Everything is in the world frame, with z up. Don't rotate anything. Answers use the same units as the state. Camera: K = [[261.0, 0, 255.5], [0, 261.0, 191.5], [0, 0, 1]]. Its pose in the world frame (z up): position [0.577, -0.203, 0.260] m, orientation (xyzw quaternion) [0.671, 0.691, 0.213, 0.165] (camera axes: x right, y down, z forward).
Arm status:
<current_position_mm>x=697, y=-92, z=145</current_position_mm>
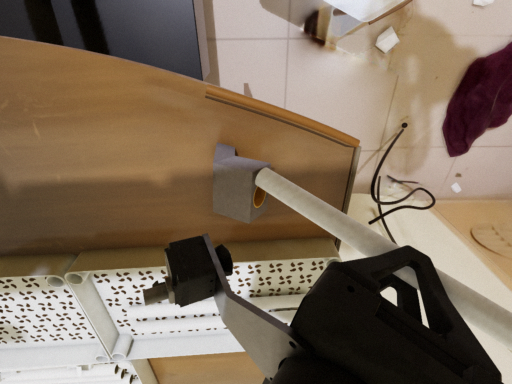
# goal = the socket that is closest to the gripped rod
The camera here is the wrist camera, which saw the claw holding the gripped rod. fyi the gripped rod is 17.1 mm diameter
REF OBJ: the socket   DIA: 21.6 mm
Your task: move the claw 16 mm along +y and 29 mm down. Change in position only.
x=0, y=16, z=-29
